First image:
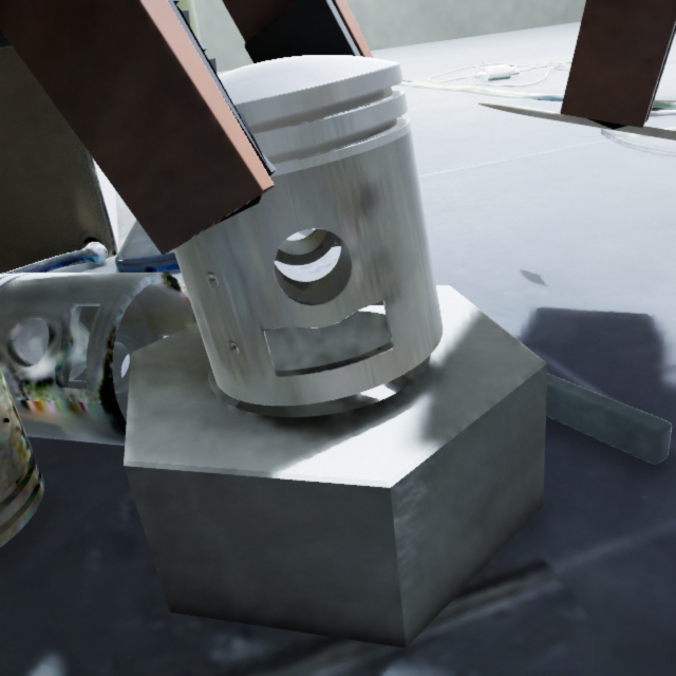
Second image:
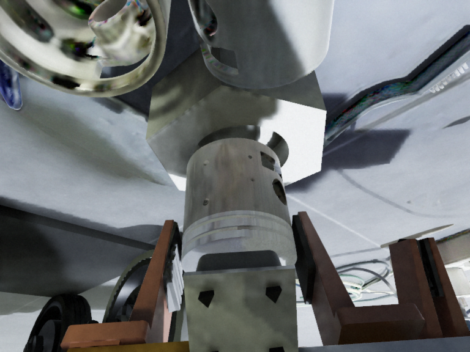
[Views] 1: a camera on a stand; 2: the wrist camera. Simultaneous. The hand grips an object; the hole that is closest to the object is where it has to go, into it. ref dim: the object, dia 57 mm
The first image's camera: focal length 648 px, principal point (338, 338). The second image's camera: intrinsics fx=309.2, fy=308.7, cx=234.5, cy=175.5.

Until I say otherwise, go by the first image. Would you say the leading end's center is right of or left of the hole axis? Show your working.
Leading end at (327, 346), hole at (319, 355)
Gap along the axis ≈ 5.9 mm
Pushed straight in, it lands at (330, 367)
Its miss has a component of 9.8 px right
Scale that way ≈ 3.9 px/mm
Offset = 9.8 / 3.9 = 2.5 mm
So: Right

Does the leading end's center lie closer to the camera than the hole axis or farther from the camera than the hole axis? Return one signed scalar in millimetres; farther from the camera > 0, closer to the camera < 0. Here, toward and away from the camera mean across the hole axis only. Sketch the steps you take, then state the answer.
The first image: leading end at (327, 346), hole at (319, 355)
The second image: leading end at (233, 171), hole at (241, 157)
Let g be the gap along the axis, d the offset away from the first image's camera, and s the offset to the right in the first image
s ≈ 2.5 mm
In the first image it looks 2.0 mm out along the axis: 0.89 g + 0.45 d = 2.0
In the second image it looks -5.3 mm across the axis (right is positive): 0.89 d + 0.45 s = -5.3
Solving: g = 5.9 mm, d = -7.2 mm
So: -7.2

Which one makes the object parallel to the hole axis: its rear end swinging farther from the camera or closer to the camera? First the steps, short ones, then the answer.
Leading end at (327, 346)
50 mm back along its center line: (278, 141)
If it were straight, that would be at (300, 139)
The difference has a component of 1.8 px farther from the camera
At about 0.7 px/mm, that's 1.8 / 0.7 = 2.6 mm
Its rear end leans asin(2.6 / 50) = 3° that way, so its leading end points closer to the camera
So: Closer
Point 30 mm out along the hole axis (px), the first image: (303, 246)
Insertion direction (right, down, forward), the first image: [0.11, 0.89, 0.43]
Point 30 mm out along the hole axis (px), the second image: (244, 200)
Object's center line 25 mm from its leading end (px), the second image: (235, 205)
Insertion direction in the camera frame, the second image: [-0.05, -0.84, 0.54]
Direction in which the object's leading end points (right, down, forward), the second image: [-0.05, -0.78, 0.63]
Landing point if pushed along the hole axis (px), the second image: (233, 163)

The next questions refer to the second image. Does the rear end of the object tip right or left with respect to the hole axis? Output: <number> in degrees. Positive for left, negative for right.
0
